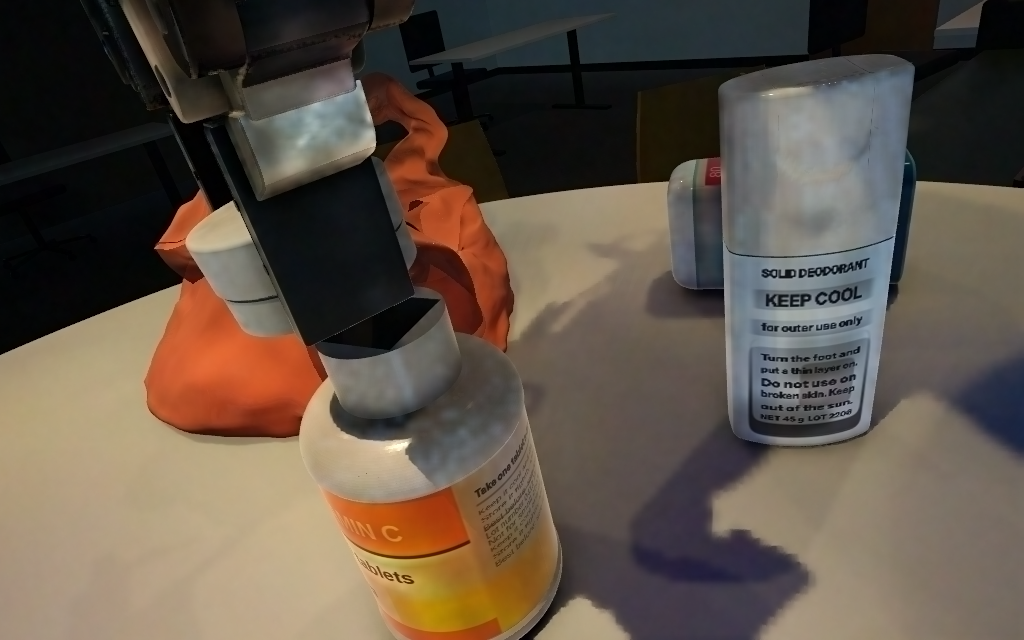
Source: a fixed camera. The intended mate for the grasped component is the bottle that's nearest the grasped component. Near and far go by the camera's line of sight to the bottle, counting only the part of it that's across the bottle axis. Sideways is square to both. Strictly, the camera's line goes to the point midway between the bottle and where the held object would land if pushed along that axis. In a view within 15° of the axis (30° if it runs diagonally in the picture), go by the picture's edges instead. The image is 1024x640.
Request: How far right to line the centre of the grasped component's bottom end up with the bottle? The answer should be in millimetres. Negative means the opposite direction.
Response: 7.2

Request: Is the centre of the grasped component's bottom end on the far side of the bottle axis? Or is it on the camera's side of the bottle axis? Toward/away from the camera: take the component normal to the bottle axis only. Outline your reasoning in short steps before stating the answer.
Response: Leading end at (329, 281), bottle at (380, 319)
Gap along the axis ≈ 16.0 mm
Pushed straight on, it lands at (354, 345)
Its miss has a component of 14.9 px towards the camera
Scale that way ≈ 2.05 px/mm
Offset = 14.9 / 2.05 = 7.3 mm
Final answer: camera's side

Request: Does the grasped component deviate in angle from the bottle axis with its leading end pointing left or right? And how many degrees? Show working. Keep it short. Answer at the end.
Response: Leading end at (329, 281)
10 mm back along its center line: (307, 238)
If it were straight, that would be at (311, 237)
The difference has a component of 4.9 px left
At about 5.22 px/mm, that's 4.9 / 5.22 = 0.9 mm
Its top leans asin(0.9 / 10) = 5° that way, so its leading end points right
Final answer: right, 5°

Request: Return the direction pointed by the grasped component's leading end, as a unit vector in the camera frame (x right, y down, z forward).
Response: [0.29, 0.82, 0.50]
